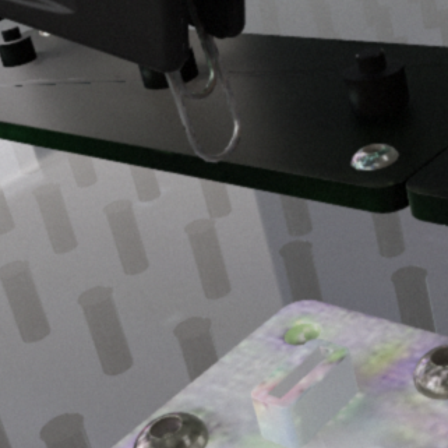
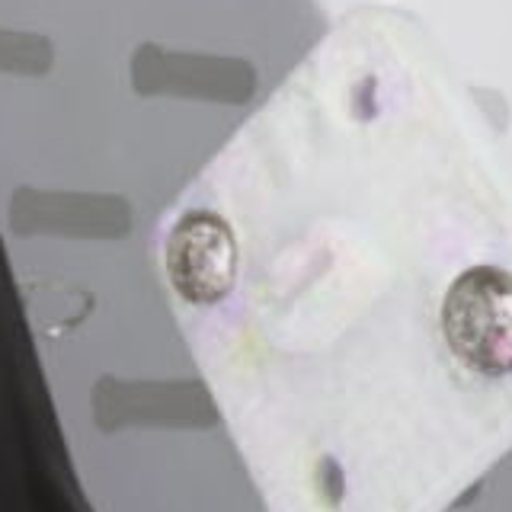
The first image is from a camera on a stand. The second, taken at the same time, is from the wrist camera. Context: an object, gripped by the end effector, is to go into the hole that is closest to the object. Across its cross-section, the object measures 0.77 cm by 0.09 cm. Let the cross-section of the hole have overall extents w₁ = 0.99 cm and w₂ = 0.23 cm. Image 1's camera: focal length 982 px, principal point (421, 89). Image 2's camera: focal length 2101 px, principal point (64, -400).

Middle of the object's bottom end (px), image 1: (226, 158)
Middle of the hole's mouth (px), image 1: (300, 370)
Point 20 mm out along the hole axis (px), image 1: (265, 229)
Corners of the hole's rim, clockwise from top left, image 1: (267, 392), (319, 345), (332, 350), (281, 397)
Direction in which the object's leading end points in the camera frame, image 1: [0.23, 0.90, 0.38]
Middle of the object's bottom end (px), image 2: (87, 313)
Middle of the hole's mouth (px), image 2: (296, 283)
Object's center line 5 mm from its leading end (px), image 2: (46, 312)
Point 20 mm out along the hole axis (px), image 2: (143, 276)
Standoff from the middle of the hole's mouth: 0.0285 m
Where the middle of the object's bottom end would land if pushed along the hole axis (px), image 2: (314, 321)
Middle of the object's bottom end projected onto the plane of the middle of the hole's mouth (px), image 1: (278, 362)

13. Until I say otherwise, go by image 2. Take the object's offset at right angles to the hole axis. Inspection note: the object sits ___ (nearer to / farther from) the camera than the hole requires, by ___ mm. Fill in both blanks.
Nearer to, 2.2 mm

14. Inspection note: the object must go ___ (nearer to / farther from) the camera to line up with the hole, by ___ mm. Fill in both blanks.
Farther from, 2.2 mm

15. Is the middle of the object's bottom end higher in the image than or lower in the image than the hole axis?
Lower

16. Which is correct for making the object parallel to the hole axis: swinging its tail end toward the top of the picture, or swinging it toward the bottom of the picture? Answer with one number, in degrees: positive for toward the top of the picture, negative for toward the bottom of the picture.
-0.3

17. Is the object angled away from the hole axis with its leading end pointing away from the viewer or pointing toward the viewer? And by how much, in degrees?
Away, 4.6°

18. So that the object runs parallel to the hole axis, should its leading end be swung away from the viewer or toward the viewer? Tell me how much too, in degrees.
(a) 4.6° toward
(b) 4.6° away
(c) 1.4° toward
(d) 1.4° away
a
